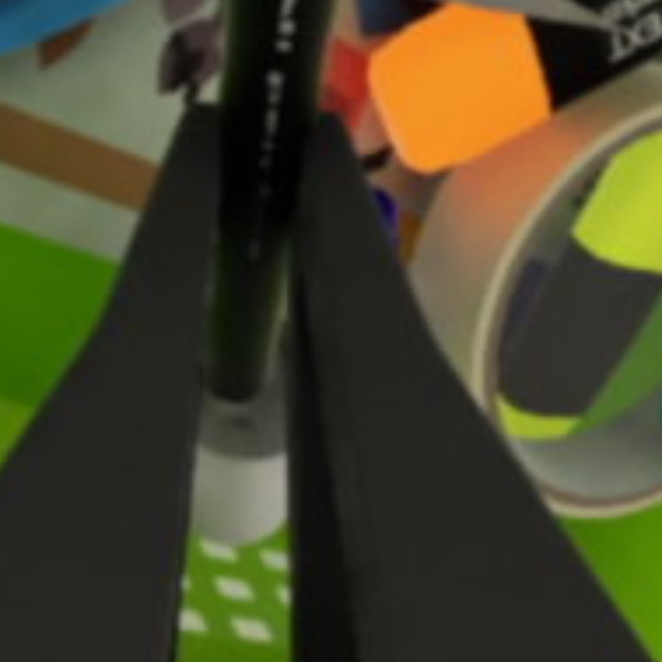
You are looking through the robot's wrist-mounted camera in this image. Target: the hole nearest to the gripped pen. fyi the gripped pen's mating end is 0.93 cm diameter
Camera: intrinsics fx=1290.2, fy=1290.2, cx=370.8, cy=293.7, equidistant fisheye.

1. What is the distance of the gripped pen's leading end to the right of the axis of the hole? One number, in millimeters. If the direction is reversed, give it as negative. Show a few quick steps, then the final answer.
Leading end at [234, 372], hole at [248, 384]
Gap along the axis ≈ 1.3 mm
Pushed straight in, it lands at [233, 376]
Its miss has a component of 15.7 px to the left
Scale that way ≈ 7.81 px/mm
Offset = 15.7 / 7.81 = 2.0 mm
Answer: -2.0

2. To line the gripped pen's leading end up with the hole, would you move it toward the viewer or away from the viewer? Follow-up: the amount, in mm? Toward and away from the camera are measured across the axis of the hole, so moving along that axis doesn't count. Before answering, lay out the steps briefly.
Leading end at [234, 372], hole at [248, 384]
Gap along the axis ≈ 1.3 mm
Pushed straight in, it lands at [233, 376]
Its miss has a component of 5.7 px away from the viewer
Scale that way ≈ 7.26 px/mm
Offset = 5.7 / 7.26 = 0.8 mm
Answer: 0.8 mm toward

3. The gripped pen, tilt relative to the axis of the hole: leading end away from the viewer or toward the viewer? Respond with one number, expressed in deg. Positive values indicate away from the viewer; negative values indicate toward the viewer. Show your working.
If it were straight, the gripped pen would be seen about 22° from end-on
It's seen about 27° from end-on
Its back end leans 27 - 22 = 5° away from the viewer, so its leading end points toward the viewer
Answer: -5

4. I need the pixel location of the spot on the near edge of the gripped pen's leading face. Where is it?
[228, 405]

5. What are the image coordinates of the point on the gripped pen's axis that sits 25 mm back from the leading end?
[246, 270]

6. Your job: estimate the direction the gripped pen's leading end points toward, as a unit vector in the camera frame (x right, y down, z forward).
[-0.15, 0.51, 0.85]
